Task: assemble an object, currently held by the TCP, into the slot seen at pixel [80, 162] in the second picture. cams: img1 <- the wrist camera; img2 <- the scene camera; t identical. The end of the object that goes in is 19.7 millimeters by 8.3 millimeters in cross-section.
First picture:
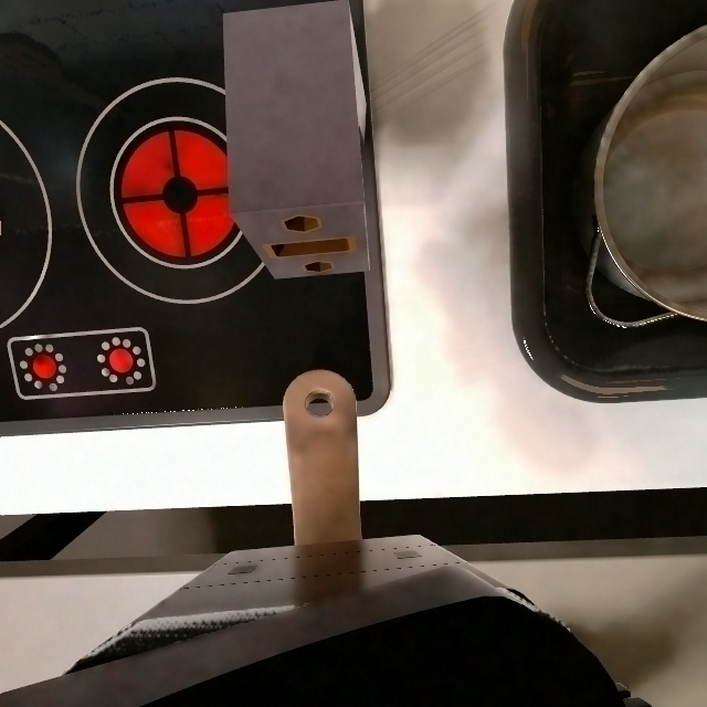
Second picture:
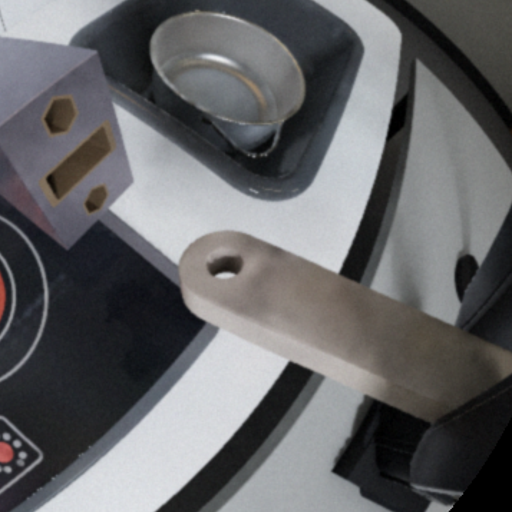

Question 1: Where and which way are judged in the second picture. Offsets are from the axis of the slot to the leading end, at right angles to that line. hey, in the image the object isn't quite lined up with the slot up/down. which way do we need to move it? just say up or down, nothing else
up

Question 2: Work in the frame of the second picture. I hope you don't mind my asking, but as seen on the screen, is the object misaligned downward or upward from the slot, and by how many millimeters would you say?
Downward, 6.3 mm

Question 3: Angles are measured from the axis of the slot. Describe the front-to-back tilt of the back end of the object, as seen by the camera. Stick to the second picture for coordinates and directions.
Leaning toward the camera

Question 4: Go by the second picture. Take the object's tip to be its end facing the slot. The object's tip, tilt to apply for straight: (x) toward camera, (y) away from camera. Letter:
x

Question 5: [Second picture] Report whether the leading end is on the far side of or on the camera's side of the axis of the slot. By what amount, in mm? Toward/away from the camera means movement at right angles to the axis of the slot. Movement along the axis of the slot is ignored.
far side, 10.1 mm

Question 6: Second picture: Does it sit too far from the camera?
Yes.

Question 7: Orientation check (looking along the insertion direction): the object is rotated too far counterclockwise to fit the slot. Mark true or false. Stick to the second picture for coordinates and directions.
False

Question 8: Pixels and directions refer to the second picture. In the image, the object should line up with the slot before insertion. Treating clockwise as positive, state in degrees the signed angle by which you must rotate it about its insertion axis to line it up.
-9°

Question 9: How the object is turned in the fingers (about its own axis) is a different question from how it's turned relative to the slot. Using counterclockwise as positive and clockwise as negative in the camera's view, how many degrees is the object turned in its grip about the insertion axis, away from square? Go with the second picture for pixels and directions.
-3°

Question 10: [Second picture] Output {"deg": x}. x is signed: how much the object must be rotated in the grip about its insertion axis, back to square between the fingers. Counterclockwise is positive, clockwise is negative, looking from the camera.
{"deg": 3}

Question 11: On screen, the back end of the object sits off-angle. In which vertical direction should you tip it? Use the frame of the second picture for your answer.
Down

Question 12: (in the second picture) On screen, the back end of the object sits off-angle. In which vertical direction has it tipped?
Up
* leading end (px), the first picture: (317, 374)
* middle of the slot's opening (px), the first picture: (311, 247)
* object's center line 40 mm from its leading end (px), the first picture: (326, 522)
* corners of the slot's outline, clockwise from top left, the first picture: (270, 245), (347, 238), (349, 250), (277, 257)
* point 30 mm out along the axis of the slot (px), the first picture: (317, 357)
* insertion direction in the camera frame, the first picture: [-0.07, -0.98, 0.16]
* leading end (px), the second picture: (188, 258)
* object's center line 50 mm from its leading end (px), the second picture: (398, 353)
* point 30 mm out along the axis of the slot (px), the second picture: (181, 219)
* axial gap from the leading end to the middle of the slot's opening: 32.8 mm
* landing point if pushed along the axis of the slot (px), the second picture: (88, 195)
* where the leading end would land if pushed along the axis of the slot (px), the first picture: (311, 263)
